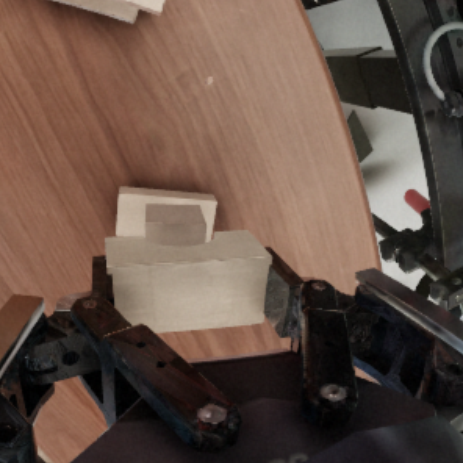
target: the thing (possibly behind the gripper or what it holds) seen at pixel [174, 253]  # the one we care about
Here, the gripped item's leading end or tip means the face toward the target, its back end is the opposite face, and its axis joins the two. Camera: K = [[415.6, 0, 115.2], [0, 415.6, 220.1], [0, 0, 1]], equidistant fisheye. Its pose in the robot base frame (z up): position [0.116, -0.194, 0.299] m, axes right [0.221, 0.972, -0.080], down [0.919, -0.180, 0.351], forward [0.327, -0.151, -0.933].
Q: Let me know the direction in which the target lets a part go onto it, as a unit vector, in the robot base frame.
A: [0.00, 0.00, -1.00]
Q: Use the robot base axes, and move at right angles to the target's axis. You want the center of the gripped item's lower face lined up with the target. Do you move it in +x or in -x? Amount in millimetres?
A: +x, 3.5 mm
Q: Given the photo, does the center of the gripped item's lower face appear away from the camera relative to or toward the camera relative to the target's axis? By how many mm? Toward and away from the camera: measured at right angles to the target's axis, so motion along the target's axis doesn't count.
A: toward, 3.5 mm
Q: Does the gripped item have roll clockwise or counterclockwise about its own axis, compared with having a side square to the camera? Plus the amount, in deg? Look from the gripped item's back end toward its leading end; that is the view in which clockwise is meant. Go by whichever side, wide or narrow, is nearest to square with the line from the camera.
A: clockwise, 22°
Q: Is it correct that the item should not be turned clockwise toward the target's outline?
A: No
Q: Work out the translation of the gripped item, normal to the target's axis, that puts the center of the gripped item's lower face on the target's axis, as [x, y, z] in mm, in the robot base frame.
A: [3.5, -1.2, 0.0]
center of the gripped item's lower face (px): [178, 265]
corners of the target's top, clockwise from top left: [144, 222], [207, 224], [202, 281], [142, 280]
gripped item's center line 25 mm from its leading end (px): [190, 292]
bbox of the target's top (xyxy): [142, 222, 207, 281]
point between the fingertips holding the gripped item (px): [180, 268]
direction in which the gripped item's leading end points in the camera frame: [-0.04, -0.31, 0.95]
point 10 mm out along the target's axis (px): [175, 262]
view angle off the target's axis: 25°
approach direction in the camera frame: [0.08, -0.35, 0.93]
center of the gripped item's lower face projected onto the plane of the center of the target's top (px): [175, 246]
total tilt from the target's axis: 7°
